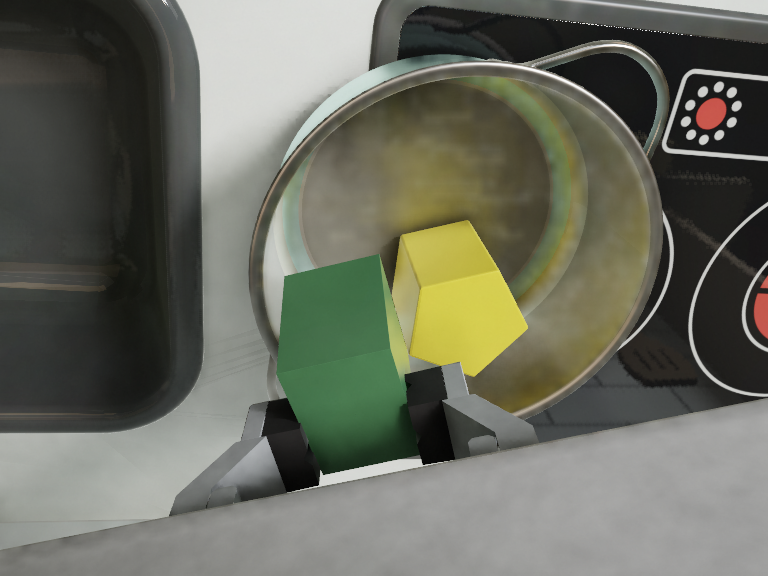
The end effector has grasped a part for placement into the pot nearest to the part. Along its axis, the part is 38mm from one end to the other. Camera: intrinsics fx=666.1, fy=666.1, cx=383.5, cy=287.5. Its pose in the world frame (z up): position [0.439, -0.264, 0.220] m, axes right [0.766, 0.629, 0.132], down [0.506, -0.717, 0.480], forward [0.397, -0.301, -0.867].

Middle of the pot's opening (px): (461, 279)
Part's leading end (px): (349, 317)
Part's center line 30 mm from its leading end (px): (353, 393)
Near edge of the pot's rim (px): (409, 86)
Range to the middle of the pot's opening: 19.3 cm
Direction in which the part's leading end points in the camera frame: [-0.07, -0.60, 0.80]
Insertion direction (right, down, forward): [-0.13, -0.48, 0.87]
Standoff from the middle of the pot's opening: 4.4 mm
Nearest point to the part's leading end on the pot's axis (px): (465, 286)
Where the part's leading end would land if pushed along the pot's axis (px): (348, 309)

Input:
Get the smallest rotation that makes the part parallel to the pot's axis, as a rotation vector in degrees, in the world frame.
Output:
[-8, -2, 0]

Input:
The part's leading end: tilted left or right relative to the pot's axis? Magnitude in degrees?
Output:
Right, 5°

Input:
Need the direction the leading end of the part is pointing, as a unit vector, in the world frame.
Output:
[-0.04, 0.14, -0.99]

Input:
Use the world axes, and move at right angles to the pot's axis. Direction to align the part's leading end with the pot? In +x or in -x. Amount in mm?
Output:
+x, 20.7 mm

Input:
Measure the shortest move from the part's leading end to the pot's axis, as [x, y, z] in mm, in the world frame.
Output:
[20.7, 26.7, 0.0]

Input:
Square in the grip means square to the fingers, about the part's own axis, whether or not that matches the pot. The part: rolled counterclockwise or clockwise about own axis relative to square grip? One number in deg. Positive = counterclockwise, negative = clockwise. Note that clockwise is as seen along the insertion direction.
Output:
1

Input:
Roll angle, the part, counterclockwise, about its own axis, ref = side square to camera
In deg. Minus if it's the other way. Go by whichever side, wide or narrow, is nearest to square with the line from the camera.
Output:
13

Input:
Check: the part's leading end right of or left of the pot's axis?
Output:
Left

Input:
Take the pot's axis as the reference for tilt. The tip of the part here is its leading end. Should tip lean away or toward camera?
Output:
away

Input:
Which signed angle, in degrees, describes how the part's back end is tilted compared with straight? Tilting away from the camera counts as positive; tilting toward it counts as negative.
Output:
+6°
